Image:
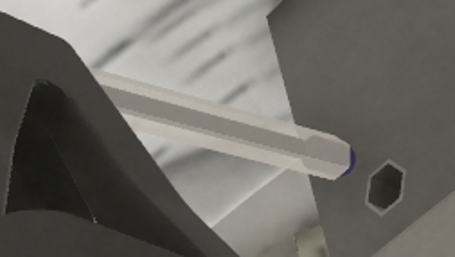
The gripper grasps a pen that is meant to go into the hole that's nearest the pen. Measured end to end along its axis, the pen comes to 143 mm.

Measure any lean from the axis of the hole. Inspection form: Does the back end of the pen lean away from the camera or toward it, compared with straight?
The back end leans 10° toward the camera.
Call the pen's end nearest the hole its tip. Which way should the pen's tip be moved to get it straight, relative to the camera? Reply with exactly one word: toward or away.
toward
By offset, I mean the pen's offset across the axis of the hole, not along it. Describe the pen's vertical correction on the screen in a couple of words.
Move it down
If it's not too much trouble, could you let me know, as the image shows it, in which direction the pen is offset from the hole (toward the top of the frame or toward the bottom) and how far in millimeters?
Toward the top of the frame, 1.2 mm
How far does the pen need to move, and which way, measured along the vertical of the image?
1.2 mm toward the bottom
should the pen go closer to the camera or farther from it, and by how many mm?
closer to the camera, 1.8 mm
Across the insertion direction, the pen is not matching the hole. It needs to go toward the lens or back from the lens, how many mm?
Toward the lens, 1.8 mm.
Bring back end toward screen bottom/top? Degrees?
Toward screen top, 7°
